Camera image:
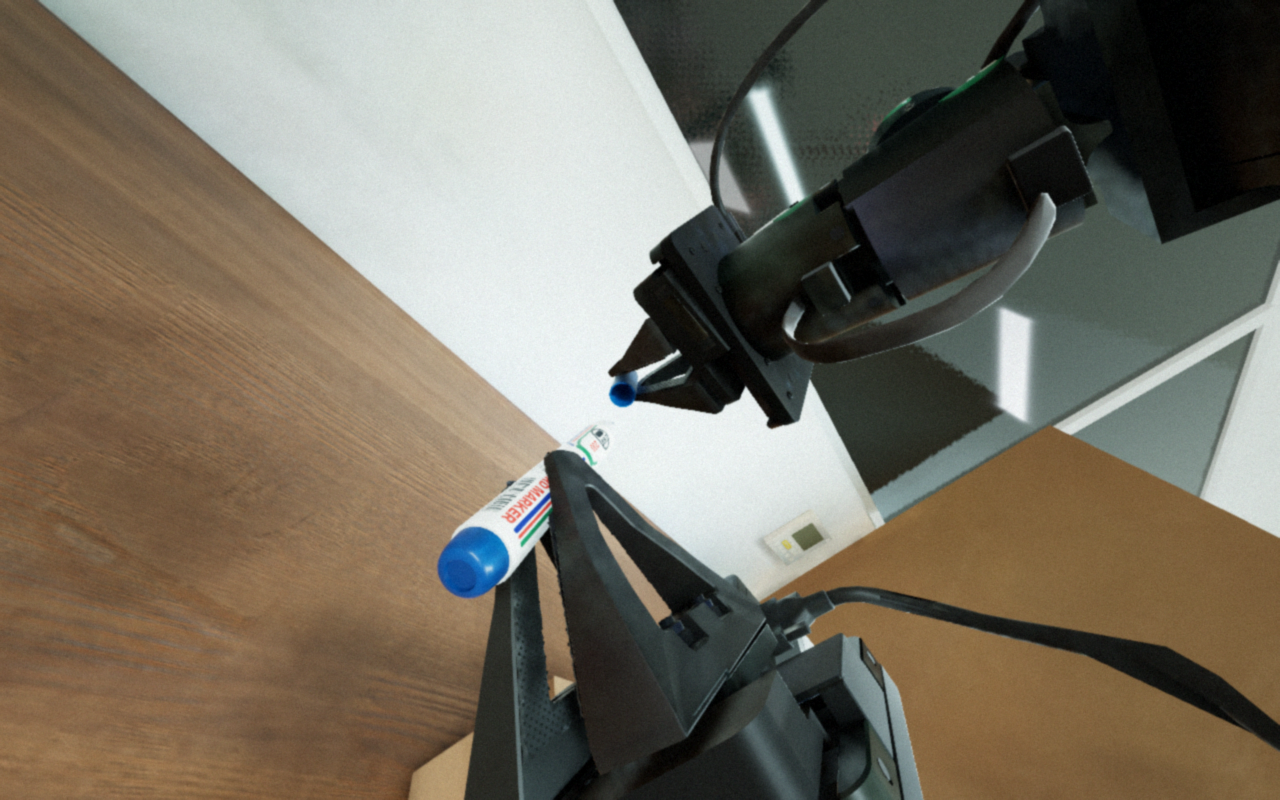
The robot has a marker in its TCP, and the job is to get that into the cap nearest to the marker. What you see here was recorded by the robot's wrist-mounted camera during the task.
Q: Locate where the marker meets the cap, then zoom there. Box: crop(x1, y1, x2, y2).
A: crop(570, 360, 680, 470)
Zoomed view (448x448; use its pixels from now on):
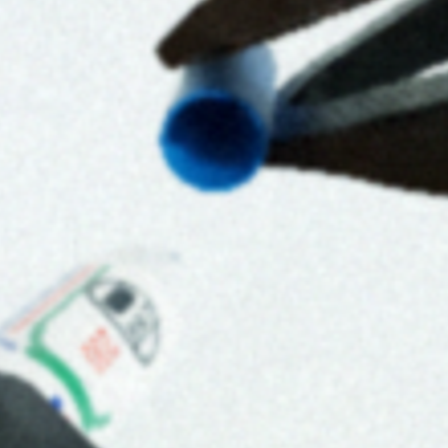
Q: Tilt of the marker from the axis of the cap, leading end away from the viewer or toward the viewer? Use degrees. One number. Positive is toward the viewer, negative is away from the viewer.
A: -5.4
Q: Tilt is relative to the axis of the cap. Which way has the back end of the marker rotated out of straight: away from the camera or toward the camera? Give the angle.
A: Toward the camera, 5.4°
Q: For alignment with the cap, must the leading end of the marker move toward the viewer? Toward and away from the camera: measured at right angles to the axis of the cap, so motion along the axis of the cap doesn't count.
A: yes
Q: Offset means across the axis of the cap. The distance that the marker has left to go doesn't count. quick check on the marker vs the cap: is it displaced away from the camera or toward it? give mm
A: away from the camera, 8.0 mm
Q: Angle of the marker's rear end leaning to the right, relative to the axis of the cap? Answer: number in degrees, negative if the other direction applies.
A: -9.8
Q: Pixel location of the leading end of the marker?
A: [173, 261]
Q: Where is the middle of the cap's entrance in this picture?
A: [213, 142]
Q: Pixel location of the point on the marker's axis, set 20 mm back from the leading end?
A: [130, 303]
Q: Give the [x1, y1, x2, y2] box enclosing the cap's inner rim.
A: [165, 96, 261, 187]
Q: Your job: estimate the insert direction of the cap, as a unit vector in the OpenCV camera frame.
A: [0.05, -0.32, 0.94]
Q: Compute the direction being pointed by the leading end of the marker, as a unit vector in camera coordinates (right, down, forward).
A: [0.18, -0.19, 0.97]
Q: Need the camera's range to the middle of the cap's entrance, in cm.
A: 23.2 cm
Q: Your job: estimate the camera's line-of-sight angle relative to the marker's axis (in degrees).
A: 20.4
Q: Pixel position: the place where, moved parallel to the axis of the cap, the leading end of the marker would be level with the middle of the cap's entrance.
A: [192, 192]
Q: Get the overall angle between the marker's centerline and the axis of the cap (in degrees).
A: 11.2
